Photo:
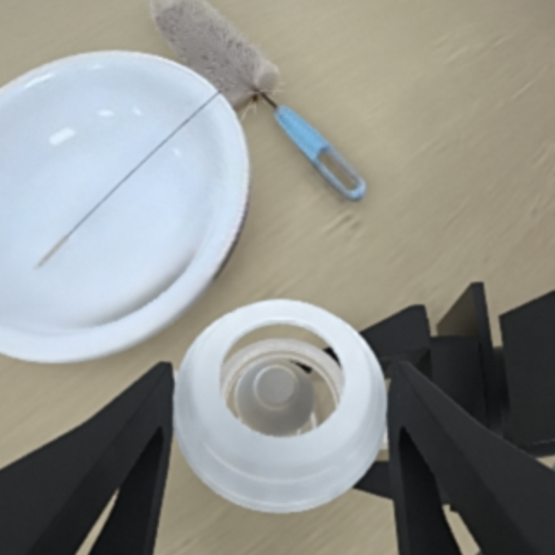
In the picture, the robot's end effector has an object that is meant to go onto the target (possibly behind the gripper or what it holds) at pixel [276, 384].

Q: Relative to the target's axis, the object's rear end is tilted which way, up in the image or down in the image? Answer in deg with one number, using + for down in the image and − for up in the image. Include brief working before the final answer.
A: Leading end at (279, 407)
20 mm back along its center line: (281, 381)
If it were straight, that would be at (282, 395)
The difference has a component of 14.1 px up in the image
At about 4.78 px/mm, that's 14.1 / 4.78 = 2.9 mm
Its rear end leans asin(2.9 / 20) = 8° that way, so its leading end points down in the image
So: -8
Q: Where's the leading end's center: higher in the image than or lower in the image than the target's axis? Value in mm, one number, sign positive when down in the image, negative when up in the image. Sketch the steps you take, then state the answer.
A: Leading end at (279, 407), target at (276, 384)
Gap along the axis ≈ 10.2 mm
Pushed straight on, it lands at (278, 412)
Its miss has a component of 27.4 px down in the image
Scale that way ≈ 3.71 px/mm
Offset = 27.4 / 3.71 = 7.4 mm
So: 7.4
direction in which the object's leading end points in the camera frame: [-0.04, 0.57, 0.82]
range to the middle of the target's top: 13.4 cm
